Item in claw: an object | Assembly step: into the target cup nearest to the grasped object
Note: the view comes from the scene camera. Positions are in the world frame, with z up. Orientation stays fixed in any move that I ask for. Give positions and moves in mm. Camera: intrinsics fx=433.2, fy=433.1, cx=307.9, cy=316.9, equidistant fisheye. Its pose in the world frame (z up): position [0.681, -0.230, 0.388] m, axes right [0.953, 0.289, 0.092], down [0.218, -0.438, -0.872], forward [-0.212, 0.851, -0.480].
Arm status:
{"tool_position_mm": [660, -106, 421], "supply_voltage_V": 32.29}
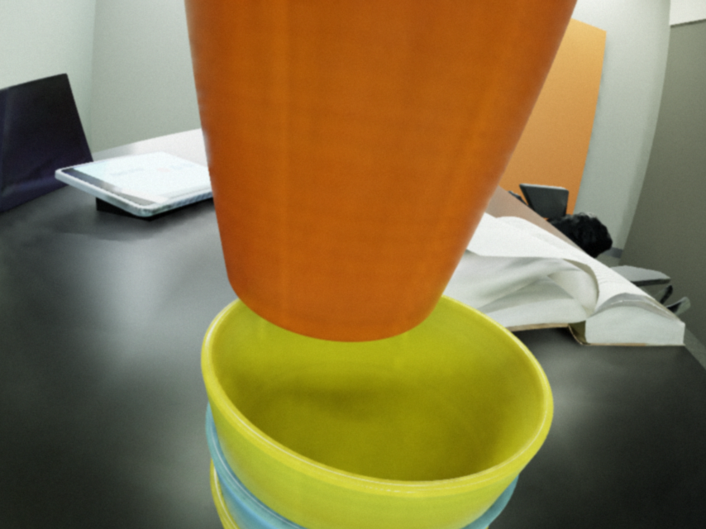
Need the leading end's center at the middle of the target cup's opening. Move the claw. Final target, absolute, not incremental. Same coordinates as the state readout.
[678, -127, 415]
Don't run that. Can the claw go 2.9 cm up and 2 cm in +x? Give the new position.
[680, -106, 450]
